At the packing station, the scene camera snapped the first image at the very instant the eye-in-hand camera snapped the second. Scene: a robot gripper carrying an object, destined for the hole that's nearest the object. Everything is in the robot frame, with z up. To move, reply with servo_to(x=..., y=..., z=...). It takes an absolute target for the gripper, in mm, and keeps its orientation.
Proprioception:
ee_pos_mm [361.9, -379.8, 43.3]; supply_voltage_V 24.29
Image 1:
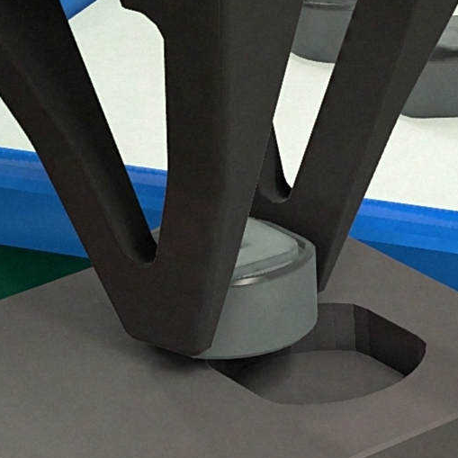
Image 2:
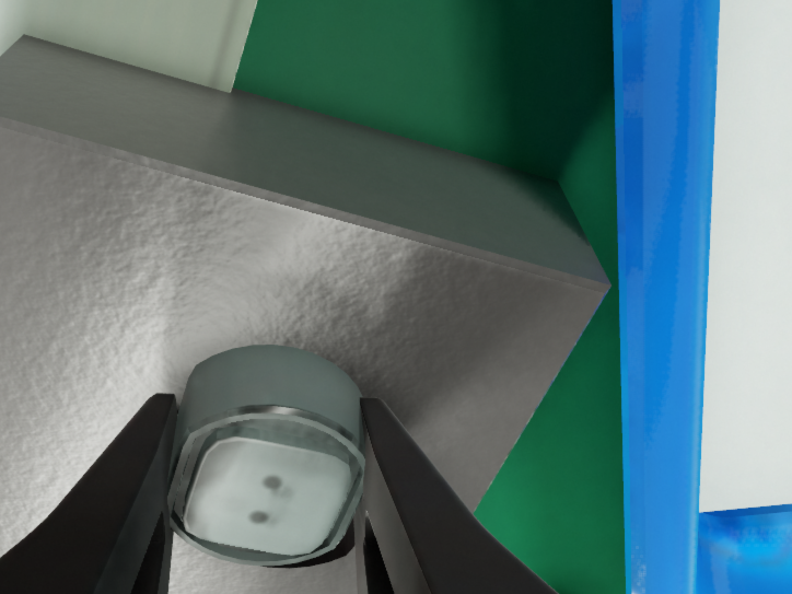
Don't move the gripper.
servo_to(x=361.9, y=-379.8, z=43.3)
